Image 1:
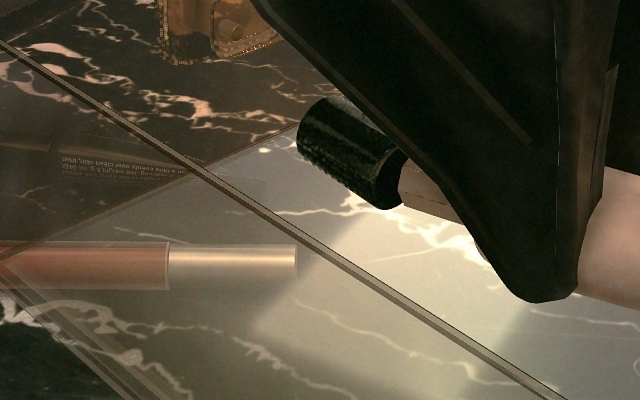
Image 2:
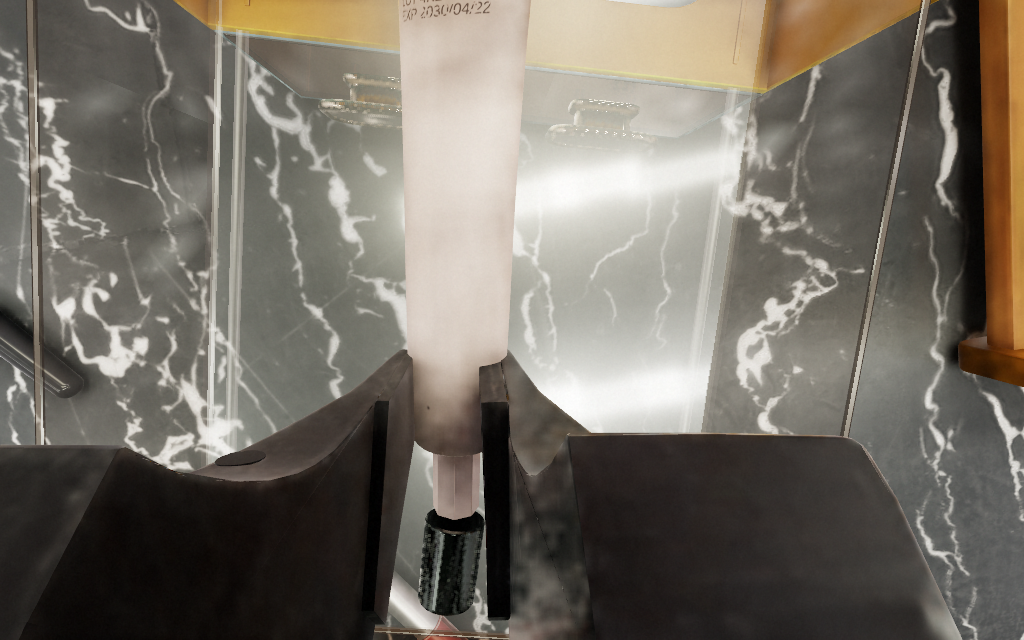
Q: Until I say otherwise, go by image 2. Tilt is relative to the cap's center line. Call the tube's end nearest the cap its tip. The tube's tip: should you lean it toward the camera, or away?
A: toward

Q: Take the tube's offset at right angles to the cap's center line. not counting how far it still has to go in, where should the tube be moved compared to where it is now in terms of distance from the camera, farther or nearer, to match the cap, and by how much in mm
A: farther, 1.6 mm

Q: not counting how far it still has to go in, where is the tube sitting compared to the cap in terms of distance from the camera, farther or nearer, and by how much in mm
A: nearer, 1.6 mm

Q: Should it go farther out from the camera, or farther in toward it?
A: Farther out from the camera, 1.6 mm.

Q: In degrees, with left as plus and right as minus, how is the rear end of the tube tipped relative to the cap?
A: +5°

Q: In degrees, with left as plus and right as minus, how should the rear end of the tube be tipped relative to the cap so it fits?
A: -5°

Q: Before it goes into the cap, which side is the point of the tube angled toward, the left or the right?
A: It's angled toward the right.
